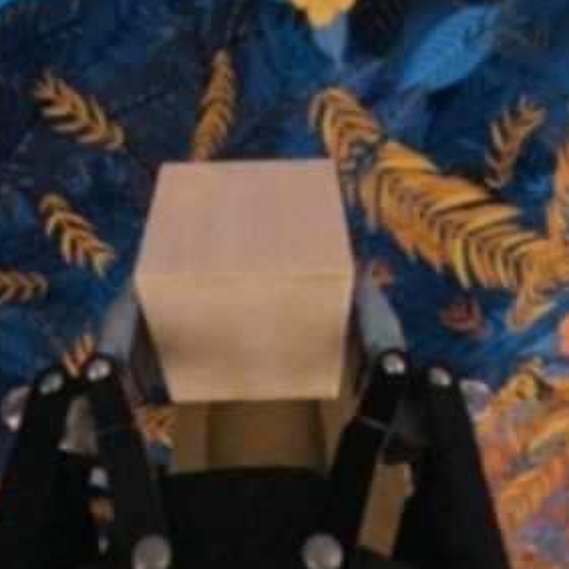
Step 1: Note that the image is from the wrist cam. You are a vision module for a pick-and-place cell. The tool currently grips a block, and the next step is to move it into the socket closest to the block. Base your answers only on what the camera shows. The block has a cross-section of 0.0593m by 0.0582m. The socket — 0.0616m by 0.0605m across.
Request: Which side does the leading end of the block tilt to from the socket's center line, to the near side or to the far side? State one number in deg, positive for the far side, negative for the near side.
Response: 0
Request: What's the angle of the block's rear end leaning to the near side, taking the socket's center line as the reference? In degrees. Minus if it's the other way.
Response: 0
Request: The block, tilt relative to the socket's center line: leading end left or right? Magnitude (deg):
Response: 0°
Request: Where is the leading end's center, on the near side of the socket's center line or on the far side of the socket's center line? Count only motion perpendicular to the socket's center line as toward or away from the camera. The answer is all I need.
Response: Far side
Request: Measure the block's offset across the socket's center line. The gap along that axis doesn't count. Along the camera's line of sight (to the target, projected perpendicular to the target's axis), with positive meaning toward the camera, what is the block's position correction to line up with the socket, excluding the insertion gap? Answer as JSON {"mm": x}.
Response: {"mm": 5.7}
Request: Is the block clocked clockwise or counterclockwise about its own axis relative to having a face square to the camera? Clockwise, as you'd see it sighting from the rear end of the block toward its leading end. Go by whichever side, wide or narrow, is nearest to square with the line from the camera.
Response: Clockwise
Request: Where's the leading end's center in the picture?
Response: [255, 338]
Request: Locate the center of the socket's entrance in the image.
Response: [265, 437]
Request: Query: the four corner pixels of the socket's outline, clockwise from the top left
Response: [205, 389], [320, 384], [334, 493], [199, 499]
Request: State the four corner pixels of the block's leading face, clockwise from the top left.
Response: [187, 289], [324, 285], [337, 398], [171, 402]
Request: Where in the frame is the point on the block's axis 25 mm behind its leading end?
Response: [252, 293]
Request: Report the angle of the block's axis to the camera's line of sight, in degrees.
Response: 41
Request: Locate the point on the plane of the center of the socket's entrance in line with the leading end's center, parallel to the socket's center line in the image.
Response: [261, 427]
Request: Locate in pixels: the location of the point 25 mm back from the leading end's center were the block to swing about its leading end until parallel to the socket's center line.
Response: [252, 293]
